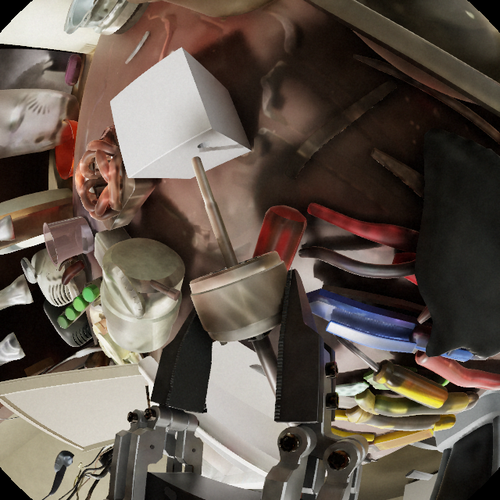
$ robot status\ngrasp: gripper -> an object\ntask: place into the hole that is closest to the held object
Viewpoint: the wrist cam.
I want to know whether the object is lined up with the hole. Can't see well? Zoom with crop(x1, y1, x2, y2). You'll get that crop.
crop(150, 130, 260, 240)
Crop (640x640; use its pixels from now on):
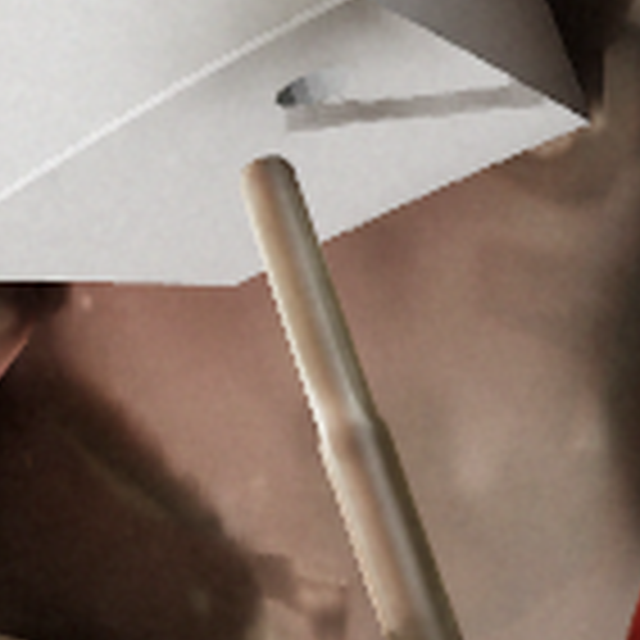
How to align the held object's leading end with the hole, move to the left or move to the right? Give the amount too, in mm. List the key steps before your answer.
Leading end at (263, 167), hole at (317, 86)
Gap along the axis ≈ 4.3 mm
Pushed straight in, it lands at (248, 122)
Its miss has a component of 76.8 px to the left
Scale that way ≈ 12.21 px/mm
Offset = 76.8 / 12.21 = 6.3 mm
So: Right, 6.3 mm
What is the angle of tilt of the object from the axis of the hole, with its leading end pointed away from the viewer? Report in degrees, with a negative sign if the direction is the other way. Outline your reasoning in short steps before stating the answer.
If it were straight, the object would be seen about 73° from end-on
It's seen about 63° from end-on
Its tail end leans 73 - 63 = 10° toward the viewer, so its leading end points away from the viewer
So: 10
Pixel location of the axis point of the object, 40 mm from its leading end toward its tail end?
(417, 617)
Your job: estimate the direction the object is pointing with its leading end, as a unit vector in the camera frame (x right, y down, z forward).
[-0.34, -0.94, 0.02]
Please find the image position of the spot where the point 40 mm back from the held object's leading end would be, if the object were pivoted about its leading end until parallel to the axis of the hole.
(425, 617)
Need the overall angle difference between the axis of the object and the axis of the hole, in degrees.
10°
